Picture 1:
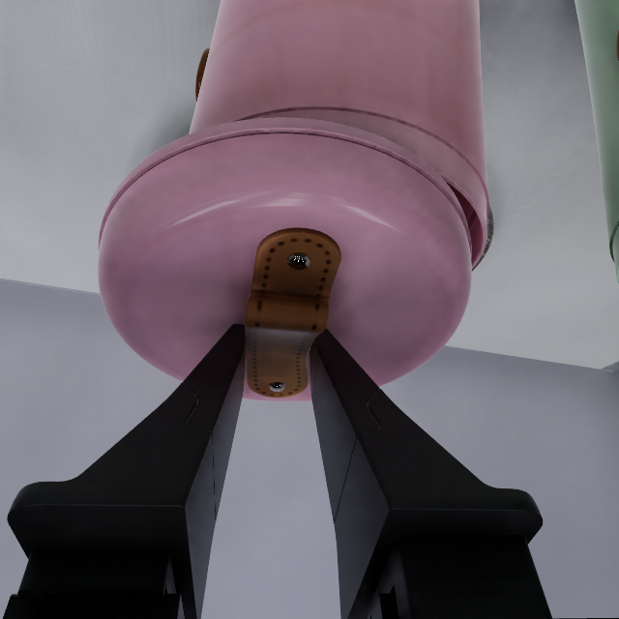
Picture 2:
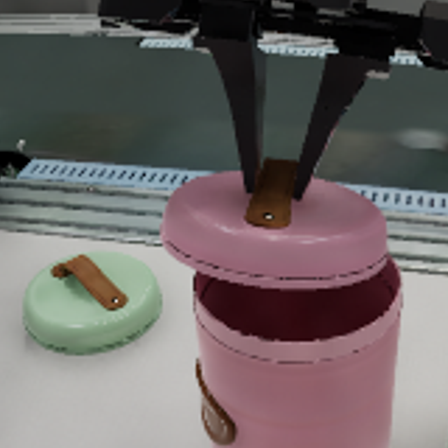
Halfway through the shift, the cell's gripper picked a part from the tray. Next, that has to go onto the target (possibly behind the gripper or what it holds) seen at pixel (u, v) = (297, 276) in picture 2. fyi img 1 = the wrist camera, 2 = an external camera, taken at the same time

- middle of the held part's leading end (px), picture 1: (287, 270)
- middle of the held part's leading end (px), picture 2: (273, 242)
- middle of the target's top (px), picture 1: (327, 245)
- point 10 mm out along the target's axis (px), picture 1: (324, 272)

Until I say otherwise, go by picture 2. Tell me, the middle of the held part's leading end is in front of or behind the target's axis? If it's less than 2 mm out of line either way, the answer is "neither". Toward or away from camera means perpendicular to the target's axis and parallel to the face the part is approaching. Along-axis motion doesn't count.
behind
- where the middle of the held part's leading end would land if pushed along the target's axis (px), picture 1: (292, 230)

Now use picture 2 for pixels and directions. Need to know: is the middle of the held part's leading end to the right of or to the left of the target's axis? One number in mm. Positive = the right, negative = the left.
-11.4

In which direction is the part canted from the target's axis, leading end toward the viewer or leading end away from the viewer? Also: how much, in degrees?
toward, 12 degrees

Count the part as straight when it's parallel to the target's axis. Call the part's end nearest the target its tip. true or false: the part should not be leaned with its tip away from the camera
false

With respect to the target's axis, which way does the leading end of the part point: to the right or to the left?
left
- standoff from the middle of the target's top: 14.7 mm
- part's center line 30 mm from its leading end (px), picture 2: (280, 184)
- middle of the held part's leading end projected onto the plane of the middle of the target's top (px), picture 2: (274, 266)
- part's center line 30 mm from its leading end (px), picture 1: (286, 351)
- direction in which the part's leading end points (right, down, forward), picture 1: [-0.01, -0.81, 0.58]
